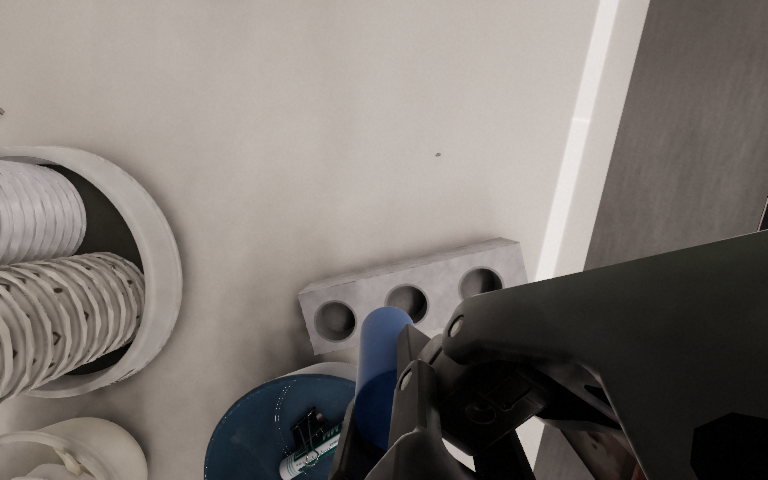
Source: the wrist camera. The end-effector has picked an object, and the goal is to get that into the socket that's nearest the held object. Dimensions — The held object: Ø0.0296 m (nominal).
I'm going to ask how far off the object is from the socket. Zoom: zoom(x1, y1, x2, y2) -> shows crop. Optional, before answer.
zoom(280, 280, 480, 480)
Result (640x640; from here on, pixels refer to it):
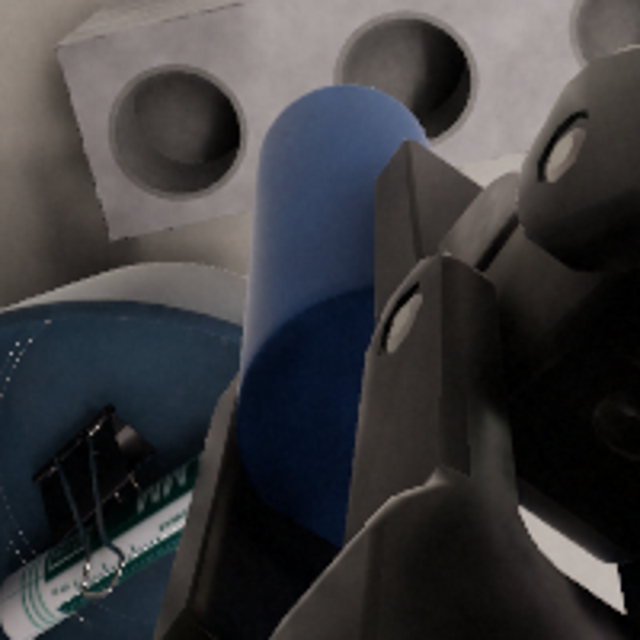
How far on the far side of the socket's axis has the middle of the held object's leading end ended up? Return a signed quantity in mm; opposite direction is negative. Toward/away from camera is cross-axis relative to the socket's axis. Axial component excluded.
-7.7
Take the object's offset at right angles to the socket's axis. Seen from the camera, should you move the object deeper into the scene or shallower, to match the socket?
Deeper
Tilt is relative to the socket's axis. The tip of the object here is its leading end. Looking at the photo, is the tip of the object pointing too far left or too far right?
It's pointing too far left.
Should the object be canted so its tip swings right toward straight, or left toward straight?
Right
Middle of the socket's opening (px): (405,81)
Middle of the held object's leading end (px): (344,167)
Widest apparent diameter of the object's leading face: 174 px
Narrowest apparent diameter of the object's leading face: 165 px
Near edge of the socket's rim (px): (406,18)
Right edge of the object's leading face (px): (431,165)
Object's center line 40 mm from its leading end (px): (364,306)
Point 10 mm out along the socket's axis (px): (406,96)
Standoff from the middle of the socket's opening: 65.7 mm
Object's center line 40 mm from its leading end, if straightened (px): (331,306)
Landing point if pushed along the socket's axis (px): (355,50)
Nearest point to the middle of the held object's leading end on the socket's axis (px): (416,212)
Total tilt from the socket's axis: 6°
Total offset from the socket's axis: 14.5 mm
